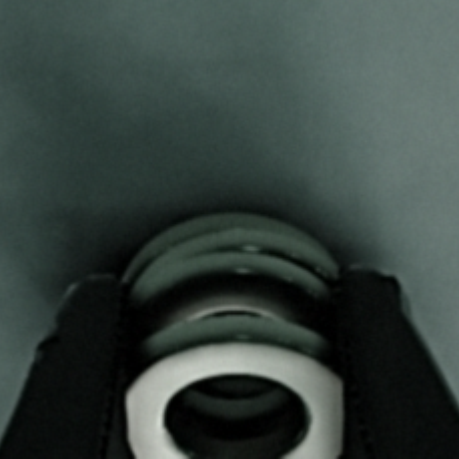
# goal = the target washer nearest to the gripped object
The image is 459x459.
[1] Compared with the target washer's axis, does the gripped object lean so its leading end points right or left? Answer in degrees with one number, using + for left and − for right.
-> 0
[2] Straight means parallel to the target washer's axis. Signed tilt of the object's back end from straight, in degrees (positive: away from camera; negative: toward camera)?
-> +9°
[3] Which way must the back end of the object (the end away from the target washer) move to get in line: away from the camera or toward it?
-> Toward it
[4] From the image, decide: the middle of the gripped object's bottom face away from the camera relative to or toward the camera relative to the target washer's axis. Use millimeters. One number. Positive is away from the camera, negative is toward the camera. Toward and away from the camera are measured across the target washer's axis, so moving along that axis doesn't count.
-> 0
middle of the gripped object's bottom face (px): [234, 395]
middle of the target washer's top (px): [234, 368]
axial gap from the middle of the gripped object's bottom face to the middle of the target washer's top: 2 mm
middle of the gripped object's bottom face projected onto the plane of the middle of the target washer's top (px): [233, 372]
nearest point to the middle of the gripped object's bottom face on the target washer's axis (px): [234, 391]
